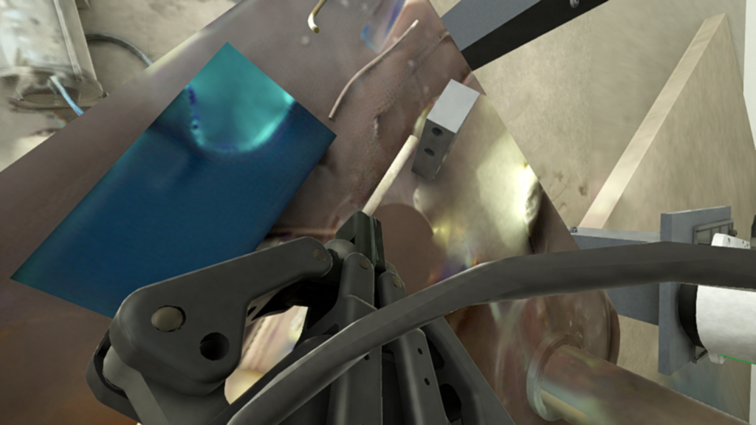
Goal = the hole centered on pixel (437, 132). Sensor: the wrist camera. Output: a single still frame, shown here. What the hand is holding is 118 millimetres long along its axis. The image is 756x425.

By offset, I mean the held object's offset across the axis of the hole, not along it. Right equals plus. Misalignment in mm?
-8.9 mm
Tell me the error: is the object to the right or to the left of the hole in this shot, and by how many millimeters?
To the left, 8.9 millimeters
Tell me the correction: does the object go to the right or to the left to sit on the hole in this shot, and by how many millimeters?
To the right, 8.9 millimeters
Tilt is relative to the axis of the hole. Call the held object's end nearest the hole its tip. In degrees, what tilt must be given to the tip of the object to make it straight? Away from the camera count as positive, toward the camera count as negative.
+10°
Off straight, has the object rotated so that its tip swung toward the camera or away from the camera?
Toward the camera
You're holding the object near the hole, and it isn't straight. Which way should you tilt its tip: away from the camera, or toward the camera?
away
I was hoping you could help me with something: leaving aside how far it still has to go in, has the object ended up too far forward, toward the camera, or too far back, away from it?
forward
